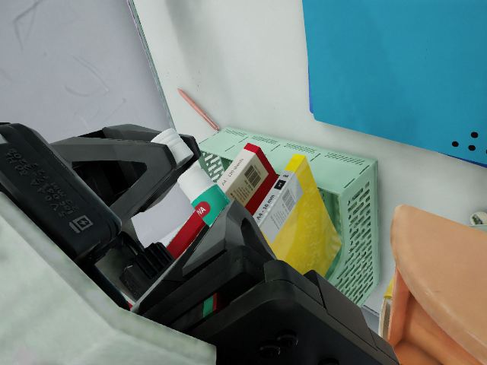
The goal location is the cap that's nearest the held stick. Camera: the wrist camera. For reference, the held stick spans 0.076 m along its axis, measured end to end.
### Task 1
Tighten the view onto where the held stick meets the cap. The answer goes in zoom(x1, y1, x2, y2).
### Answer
zoom(140, 120, 240, 220)
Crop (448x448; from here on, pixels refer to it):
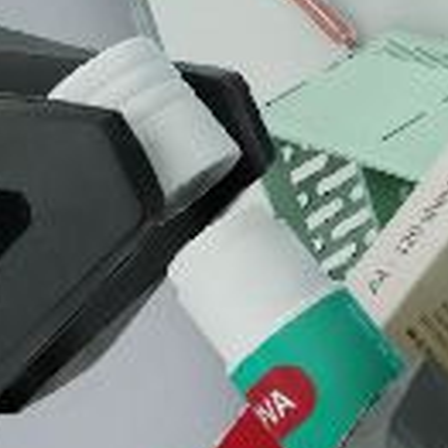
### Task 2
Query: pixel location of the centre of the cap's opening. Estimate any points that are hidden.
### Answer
(183, 196)
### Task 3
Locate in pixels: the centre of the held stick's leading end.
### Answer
(213, 236)
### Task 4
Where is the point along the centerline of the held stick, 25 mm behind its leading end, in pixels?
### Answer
(329, 385)
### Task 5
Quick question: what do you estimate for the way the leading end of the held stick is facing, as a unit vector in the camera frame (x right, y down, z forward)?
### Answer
[-0.62, -0.78, 0.07]
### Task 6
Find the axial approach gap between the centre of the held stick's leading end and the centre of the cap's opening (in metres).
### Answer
0.0073 m
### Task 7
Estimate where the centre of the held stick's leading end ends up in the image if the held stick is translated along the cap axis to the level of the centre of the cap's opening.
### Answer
(178, 193)
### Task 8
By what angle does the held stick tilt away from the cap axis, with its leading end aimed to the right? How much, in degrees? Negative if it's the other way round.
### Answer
0
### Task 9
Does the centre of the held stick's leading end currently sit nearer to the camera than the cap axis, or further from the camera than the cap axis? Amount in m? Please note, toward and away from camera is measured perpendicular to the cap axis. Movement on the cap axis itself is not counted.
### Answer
Hard to tell from this view: probably between 0.0130 m nearer and 0.0000 m. A closer look or another angle would help.
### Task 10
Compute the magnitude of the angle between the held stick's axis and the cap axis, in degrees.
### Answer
5 degrees
